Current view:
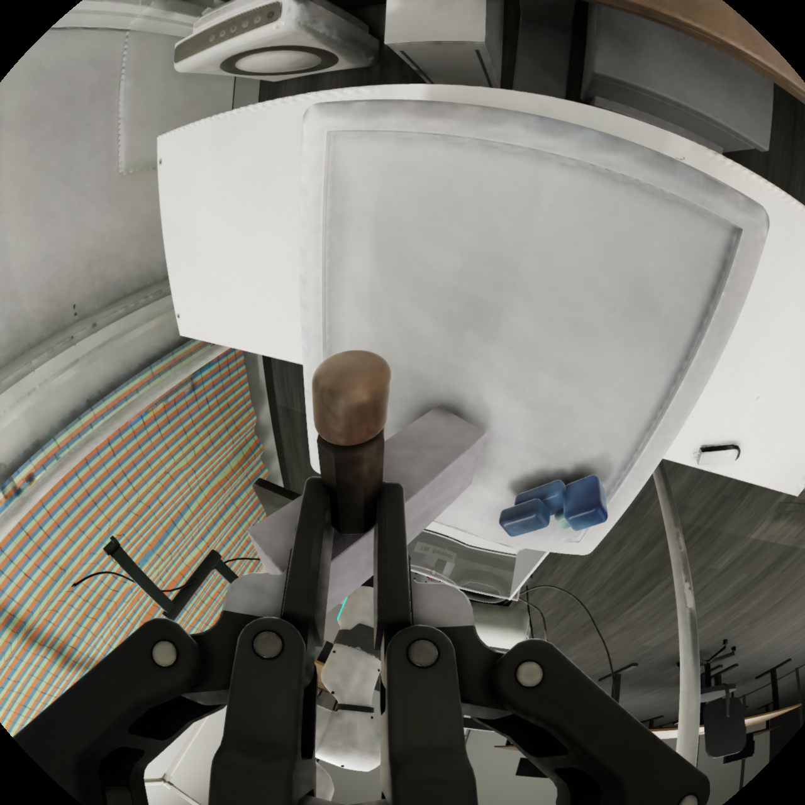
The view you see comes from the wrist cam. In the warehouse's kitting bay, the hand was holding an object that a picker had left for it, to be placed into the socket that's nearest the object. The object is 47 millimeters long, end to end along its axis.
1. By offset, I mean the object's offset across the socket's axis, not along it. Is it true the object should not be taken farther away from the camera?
No

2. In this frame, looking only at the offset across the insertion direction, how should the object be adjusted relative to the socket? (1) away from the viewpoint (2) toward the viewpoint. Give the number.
1

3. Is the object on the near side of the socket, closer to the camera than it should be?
Yes

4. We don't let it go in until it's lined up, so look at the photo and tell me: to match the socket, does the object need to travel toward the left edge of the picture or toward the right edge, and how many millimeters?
Toward the left edge, 10.1 mm
